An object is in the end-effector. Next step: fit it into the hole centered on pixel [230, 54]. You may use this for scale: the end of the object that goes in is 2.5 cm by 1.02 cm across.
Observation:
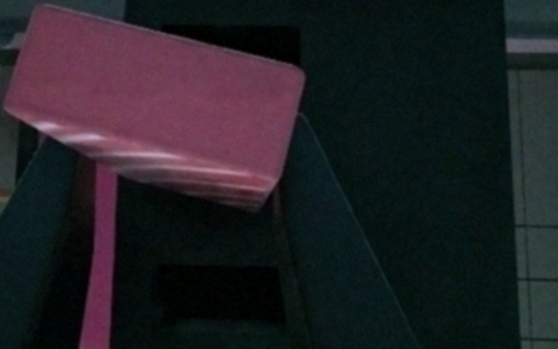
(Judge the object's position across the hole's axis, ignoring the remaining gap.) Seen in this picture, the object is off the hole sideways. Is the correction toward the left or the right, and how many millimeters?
Toward the right, 5.7 mm
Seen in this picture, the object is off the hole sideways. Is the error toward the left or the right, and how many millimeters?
Toward the left, 5.7 mm
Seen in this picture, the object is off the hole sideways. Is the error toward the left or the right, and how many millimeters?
Toward the left, 5.7 mm
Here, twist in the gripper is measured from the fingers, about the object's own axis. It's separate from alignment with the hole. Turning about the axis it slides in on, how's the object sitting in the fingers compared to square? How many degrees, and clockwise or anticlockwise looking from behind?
16 degrees clockwise
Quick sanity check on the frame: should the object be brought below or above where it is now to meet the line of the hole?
Above
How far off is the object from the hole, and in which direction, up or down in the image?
21.2 mm down
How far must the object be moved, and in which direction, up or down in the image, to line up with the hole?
21.2 mm up
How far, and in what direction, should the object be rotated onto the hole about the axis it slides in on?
13 degrees counterclockwise
